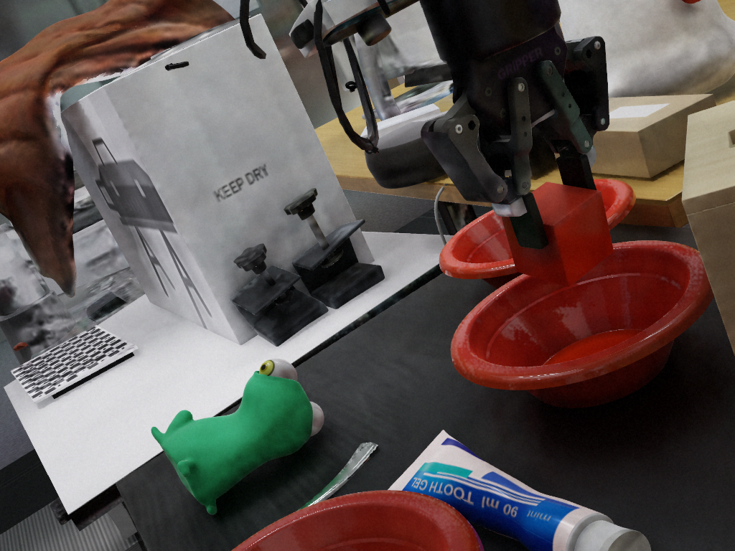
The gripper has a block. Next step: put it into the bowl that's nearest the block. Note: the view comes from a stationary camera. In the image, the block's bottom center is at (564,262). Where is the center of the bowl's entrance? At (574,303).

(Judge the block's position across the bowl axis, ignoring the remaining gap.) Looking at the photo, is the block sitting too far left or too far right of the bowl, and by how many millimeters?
Too far right, 4 mm

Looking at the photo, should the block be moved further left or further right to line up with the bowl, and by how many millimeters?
Further left, 4 mm

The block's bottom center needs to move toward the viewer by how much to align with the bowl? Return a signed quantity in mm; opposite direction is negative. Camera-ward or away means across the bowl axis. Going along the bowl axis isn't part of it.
+19

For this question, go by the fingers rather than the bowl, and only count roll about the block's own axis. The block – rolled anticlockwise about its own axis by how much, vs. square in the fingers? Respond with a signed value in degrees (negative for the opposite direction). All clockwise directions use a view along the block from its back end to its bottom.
-1

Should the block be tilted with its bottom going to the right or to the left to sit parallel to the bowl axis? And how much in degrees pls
6 deg right

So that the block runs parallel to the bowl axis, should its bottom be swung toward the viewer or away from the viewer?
toward
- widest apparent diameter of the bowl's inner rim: 230 px
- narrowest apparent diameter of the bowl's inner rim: 96 px
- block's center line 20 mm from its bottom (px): (558,236)
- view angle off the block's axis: 59 deg
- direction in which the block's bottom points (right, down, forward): [0.32, 0.83, 0.46]
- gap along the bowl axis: 22 mm
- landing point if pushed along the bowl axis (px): (575,290)
